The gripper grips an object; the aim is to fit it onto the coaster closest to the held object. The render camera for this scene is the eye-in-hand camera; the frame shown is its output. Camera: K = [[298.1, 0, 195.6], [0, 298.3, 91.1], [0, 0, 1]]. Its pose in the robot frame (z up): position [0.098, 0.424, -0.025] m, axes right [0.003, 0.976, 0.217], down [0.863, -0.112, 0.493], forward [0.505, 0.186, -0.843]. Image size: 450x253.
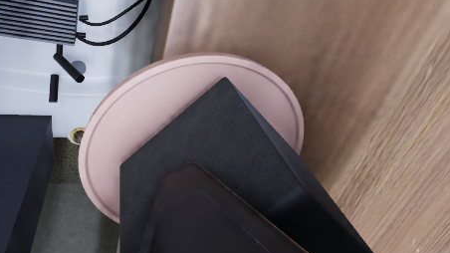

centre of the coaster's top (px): [198, 158]
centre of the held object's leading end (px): [213, 157]
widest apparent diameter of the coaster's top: 216 px
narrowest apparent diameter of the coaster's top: 160 px
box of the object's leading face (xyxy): [118, 74, 296, 219]
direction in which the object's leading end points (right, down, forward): [-0.22, -0.48, 0.85]
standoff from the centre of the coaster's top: 4.6 mm
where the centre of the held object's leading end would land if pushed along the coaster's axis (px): [210, 150]
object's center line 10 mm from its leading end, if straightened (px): [220, 175]
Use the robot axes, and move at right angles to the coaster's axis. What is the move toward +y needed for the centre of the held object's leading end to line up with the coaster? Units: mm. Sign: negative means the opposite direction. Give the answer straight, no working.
-5.4
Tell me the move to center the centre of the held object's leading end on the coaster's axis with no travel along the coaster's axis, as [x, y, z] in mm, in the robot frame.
[3.7, -5.4, 0.0]
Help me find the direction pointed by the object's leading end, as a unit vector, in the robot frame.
[0.02, 0.00, -1.00]
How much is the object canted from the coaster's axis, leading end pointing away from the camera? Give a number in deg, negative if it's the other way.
1
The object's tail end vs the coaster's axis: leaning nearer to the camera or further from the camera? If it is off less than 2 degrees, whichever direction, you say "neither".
neither
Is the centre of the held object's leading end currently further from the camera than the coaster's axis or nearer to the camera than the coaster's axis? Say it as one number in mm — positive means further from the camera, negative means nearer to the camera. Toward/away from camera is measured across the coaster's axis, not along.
-2.1
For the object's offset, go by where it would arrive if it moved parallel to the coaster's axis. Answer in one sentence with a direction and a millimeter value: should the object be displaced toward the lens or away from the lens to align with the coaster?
It should be displaced 2.1 mm away from the lens.
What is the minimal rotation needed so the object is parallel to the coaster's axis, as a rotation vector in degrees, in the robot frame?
[0, 1, 0]
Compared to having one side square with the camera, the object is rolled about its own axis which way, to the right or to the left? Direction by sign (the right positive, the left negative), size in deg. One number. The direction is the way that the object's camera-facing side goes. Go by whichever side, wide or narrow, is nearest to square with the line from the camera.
-22
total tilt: 1 degree
